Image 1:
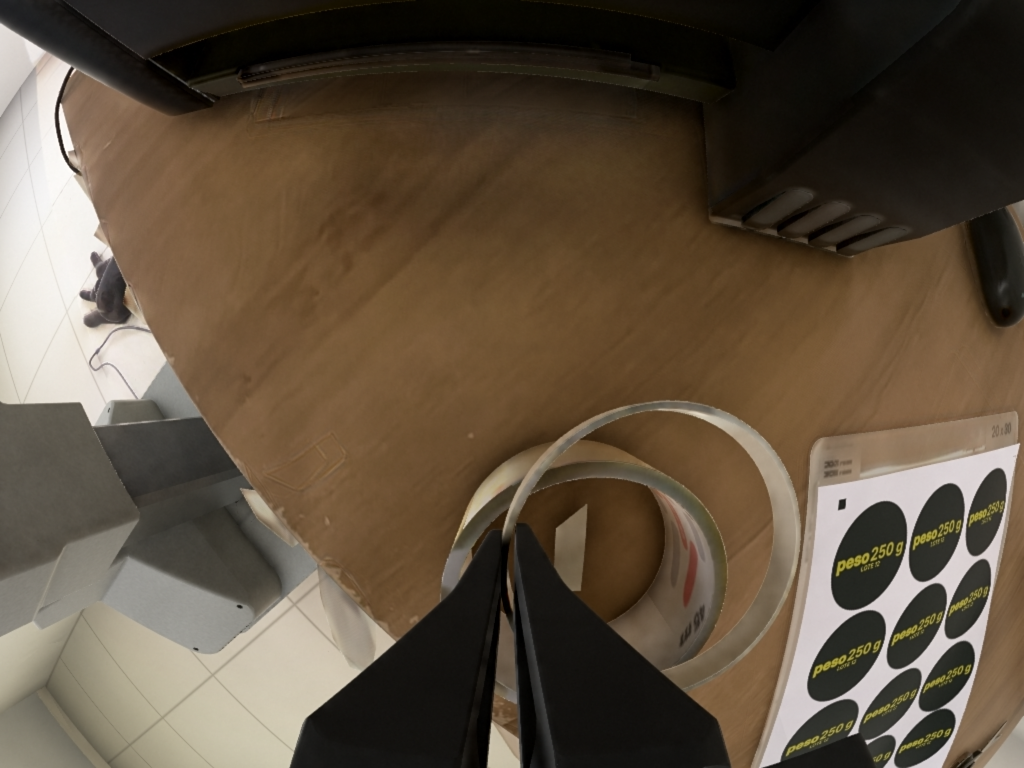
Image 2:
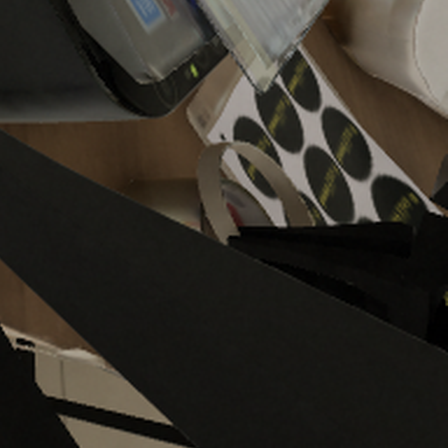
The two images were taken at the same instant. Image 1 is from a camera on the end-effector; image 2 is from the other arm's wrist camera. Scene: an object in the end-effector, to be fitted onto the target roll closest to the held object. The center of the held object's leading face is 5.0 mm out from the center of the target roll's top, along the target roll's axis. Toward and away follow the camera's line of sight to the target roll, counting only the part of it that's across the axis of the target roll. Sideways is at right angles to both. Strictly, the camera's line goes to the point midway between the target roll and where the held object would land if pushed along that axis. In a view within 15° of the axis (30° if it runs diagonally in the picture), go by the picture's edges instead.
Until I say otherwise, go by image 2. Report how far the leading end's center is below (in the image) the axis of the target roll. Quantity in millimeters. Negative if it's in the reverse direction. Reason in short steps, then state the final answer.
Leading end at (248, 213), target roll at (249, 254)
Gap along the axis ≈ 5.0 mm
Pushed straight on, it lands at (239, 212)
Its miss has a component of 43.6 px up in the image
Scale that way ≈ 1.83 px/mm
Offset = 43.6 / 1.83 = 23.8 mm
Answer: -23.8
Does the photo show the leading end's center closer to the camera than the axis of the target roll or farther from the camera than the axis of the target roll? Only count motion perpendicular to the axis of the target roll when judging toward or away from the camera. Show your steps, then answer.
Image 2: leading end at (248, 213), target roll at (249, 254)
Image 1: leading end at (652, 553), target roll at (591, 605)
Let g be the gap along the axis, d the offset away from image 2's camera, and s the offset downward in image 2
s ≈ -23.8 mm
In image 2 it looks 5.9 mm out along the axis: 0.89 g + 0.45 d + 0.01 s = 5.9
In image 1 it looks 21.1 mm across the axis (right is positive): 0.61 d - 0.79 s = 21.1
Solving: g = 5.0 mm, d = 3.8 mm
Answer: farther
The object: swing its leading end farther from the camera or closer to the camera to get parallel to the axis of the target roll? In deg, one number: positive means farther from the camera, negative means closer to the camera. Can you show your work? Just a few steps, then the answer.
If it were straight, the object would be seen about 64° from end-on
It's seen about 61° from end-on
Its back end leans 64 - 61 = 3° closer to the camera, so its leading end points farther from the camera
Answer: -3
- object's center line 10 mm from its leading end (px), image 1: (663, 563)
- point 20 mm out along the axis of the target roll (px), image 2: (287, 257)
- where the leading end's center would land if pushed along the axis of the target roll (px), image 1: (647, 547)
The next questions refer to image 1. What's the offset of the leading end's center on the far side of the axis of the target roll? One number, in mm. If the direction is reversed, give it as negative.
-8.0
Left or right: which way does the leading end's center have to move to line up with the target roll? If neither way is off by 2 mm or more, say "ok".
left
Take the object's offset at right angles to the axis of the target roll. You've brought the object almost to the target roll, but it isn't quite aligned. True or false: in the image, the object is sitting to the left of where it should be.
False
